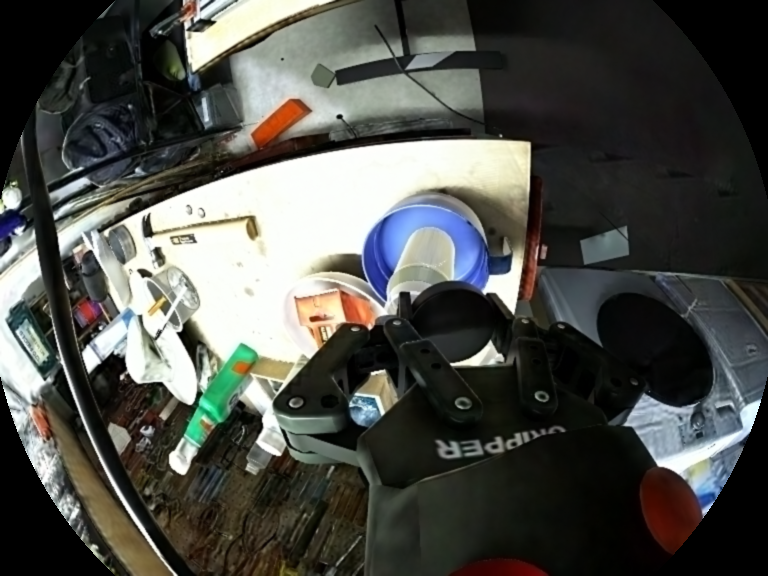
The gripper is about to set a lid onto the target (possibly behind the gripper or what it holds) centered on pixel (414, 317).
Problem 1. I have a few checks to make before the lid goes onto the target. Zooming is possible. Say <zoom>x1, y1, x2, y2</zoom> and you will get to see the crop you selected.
<zoom>310, 160, 550, 400</zoom>
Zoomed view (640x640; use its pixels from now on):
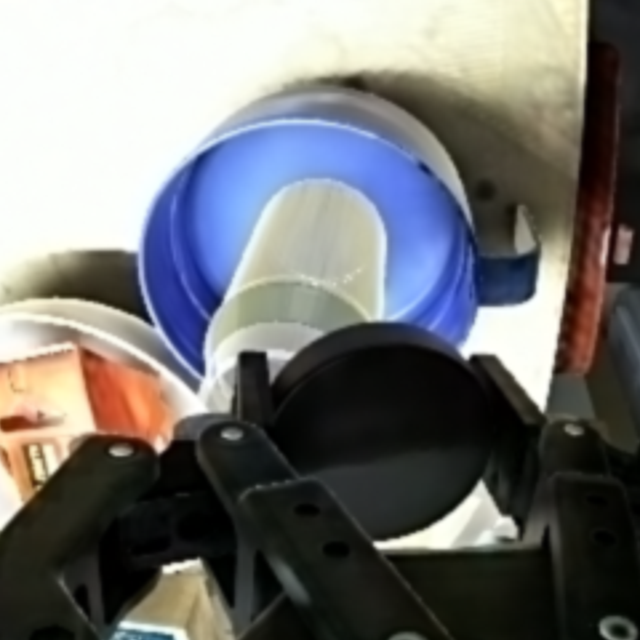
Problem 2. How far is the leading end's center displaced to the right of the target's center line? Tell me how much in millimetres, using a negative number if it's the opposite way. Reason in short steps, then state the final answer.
Leading end at [372, 424], target at [277, 418]
Gap along the axis ≈ 9.7 mm
Pushed straight on, it lands at [375, 398]
Its miss has a component of 92.7 px to the right
Scale that way ≈ 4.24 px/mm
Offset = 92.7 / 4.24 = 21.9 mm
So: +21.9
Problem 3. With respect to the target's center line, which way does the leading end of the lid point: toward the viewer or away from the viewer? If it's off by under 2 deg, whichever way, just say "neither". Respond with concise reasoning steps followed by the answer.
Leading end at [372, 424]
10 mm back along its center line: [380, 450]
If it were straight, that would be at [369, 455]
The difference has a component of 5.9 px toward the viewer
At about 3.59 px/mm, that's 5.9 / 3.59 = 1.6 mm
Its tail end leans asin(1.6 / 10) = 9° that way, so its leading end points away from the viewer
So: away
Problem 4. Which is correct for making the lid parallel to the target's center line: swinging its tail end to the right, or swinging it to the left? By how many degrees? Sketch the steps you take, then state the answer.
Leading end at [372, 424]
10 mm back along its center line: [380, 450]
If it were straight, that would be at [369, 455]
The difference has a component of 9.2 px to the right
At about 4.74 px/mm, that's 9.2 / 4.74 = 1.9 mm
Its tail end leans asin(1.9 / 10) = 11° that way, so its leading end points to the left
So: 11 deg left
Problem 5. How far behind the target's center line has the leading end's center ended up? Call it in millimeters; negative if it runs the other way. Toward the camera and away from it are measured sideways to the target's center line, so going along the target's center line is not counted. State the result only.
-11.1
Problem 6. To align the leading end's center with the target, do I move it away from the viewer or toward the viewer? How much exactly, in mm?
11.1 mm away
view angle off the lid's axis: 33 deg
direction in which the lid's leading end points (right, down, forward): [0.05, -0.42, 0.90]
